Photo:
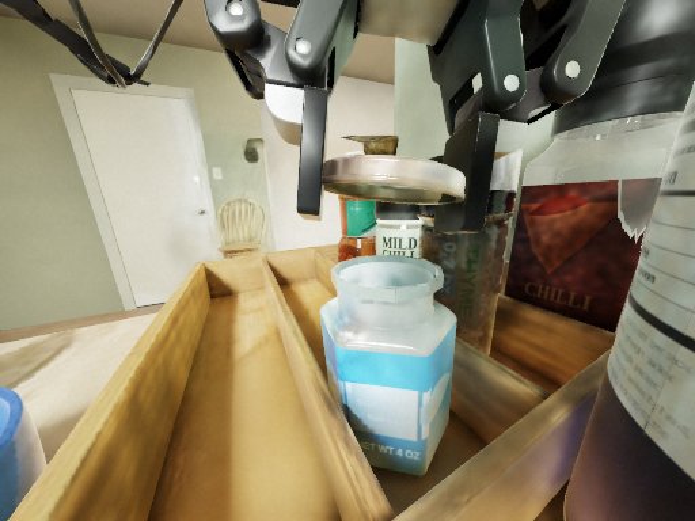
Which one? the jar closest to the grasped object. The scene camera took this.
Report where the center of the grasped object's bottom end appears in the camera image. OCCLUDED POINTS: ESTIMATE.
[386, 195]
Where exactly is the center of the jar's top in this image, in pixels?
[385, 268]
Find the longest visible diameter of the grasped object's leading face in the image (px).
147 px
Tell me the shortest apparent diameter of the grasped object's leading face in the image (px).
18 px
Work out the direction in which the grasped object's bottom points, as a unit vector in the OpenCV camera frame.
[-0.11, 0.98, 0.18]
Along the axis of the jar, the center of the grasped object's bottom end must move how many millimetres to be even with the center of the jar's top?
27.4 mm
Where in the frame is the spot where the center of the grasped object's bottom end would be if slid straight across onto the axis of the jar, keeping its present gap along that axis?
[385, 195]
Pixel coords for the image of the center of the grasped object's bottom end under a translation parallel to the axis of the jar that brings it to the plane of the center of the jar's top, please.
[386, 268]
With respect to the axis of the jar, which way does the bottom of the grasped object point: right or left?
Left
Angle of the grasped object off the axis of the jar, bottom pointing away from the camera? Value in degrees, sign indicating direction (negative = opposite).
-6.3
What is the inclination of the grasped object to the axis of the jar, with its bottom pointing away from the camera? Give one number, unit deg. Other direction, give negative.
-6.3
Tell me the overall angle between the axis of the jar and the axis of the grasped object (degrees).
10.1°
